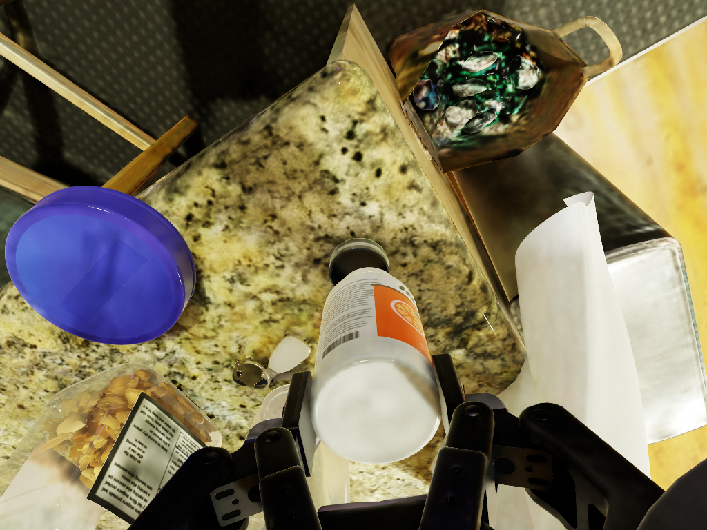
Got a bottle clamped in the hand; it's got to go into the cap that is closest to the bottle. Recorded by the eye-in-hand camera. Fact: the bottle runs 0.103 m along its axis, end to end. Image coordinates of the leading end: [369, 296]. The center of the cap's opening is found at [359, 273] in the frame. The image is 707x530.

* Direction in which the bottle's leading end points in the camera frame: [0.01, -0.36, 0.93]
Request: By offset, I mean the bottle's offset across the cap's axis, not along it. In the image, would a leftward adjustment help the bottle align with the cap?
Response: Yes
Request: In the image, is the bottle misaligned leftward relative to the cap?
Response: No
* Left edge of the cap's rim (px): [330, 274]
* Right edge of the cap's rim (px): [387, 273]
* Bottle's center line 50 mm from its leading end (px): [371, 341]
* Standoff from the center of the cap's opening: 36.1 mm
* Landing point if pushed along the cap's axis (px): [368, 263]
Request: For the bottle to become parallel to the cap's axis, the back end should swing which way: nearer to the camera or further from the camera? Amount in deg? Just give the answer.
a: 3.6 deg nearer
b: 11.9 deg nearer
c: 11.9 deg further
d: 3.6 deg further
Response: c
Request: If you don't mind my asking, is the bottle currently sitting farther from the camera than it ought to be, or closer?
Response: closer
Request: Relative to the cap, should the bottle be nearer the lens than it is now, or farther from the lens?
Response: Farther
